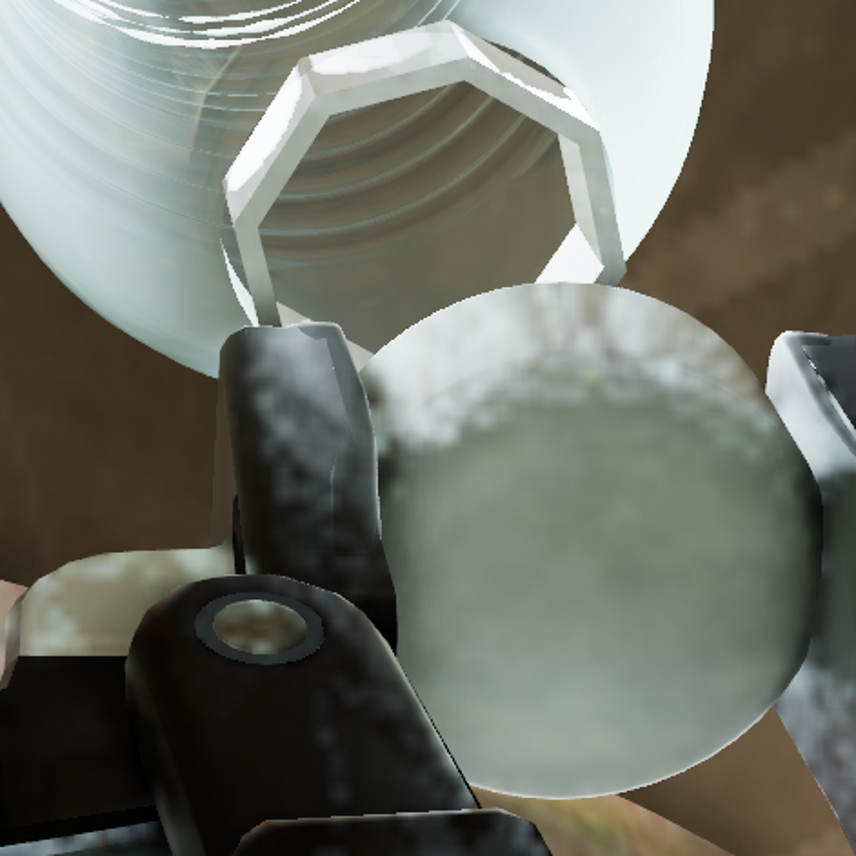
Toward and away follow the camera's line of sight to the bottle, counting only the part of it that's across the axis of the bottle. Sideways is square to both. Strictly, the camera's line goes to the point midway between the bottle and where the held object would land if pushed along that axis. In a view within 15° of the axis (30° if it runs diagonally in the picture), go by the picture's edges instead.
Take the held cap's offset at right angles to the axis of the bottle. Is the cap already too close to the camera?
No
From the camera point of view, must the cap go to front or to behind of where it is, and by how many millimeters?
To front, 16 mm
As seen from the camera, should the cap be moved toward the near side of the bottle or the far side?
near
